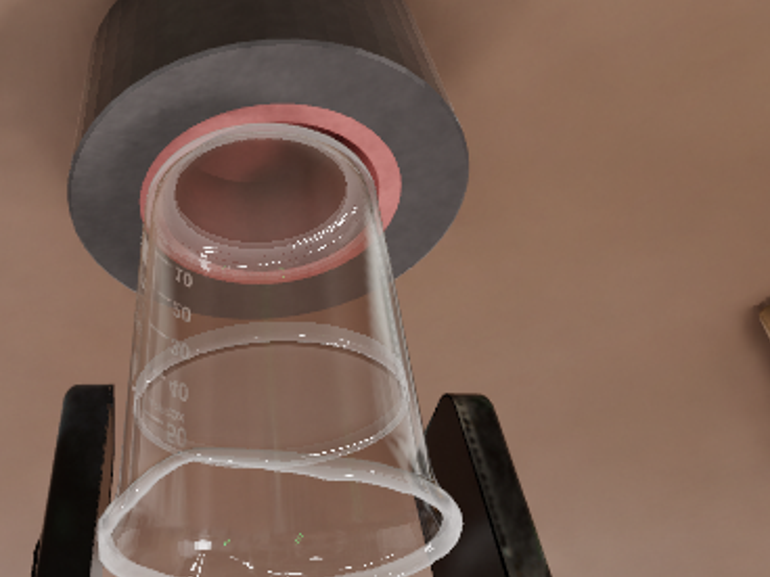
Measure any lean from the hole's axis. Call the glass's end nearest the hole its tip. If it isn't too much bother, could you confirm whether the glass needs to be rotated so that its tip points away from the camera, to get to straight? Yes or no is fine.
Yes

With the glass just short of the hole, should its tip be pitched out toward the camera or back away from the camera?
Back away from the camera

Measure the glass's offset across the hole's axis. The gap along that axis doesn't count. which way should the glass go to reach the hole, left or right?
right

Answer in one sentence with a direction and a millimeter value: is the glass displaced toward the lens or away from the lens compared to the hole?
It is displaced 8.8 mm toward the lens.

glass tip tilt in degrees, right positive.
3

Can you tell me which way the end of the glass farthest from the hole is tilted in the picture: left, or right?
Left

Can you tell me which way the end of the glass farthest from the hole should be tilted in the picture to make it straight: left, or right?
Right
